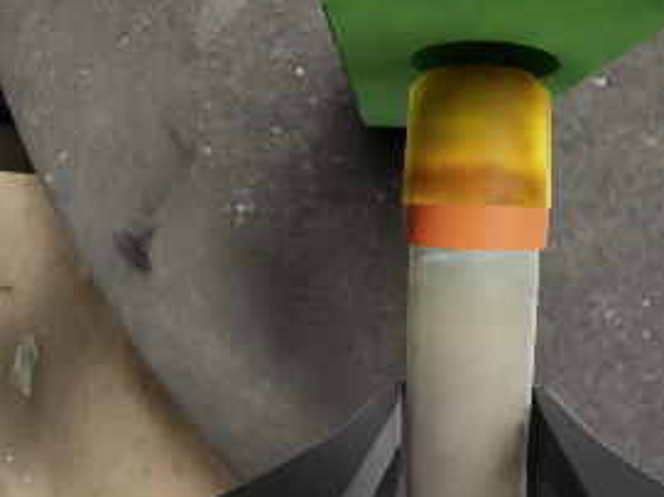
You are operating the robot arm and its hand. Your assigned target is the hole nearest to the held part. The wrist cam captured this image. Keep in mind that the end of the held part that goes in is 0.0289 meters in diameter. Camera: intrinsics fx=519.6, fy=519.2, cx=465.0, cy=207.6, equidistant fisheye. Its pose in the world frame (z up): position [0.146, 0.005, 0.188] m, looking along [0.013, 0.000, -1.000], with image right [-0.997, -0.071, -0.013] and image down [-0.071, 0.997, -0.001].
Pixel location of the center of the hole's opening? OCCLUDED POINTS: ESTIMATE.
(484, 64)

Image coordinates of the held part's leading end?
(480, 80)

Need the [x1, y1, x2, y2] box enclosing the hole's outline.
[409, 40, 560, 82]

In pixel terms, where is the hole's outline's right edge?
(560, 67)

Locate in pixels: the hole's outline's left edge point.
(409, 62)

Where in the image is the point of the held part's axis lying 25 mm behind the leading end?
(476, 204)

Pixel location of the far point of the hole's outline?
(484, 82)

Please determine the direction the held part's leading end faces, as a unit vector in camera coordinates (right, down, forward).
[0.04, -1.00, 0.01]

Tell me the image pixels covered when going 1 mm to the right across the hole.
5.0

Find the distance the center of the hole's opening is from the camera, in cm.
10.5 cm

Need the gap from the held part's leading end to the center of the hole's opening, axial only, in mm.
2.9

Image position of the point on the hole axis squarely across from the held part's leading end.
(484, 78)

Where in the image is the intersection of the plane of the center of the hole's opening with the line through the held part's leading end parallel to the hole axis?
(480, 66)

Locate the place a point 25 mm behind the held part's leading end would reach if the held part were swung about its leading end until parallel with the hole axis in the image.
(476, 204)

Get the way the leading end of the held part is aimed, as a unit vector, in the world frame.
[0.04, -1.00, -0.01]

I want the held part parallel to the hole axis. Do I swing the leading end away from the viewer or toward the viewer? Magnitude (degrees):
1° toward

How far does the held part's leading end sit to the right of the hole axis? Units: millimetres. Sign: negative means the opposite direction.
-0.8
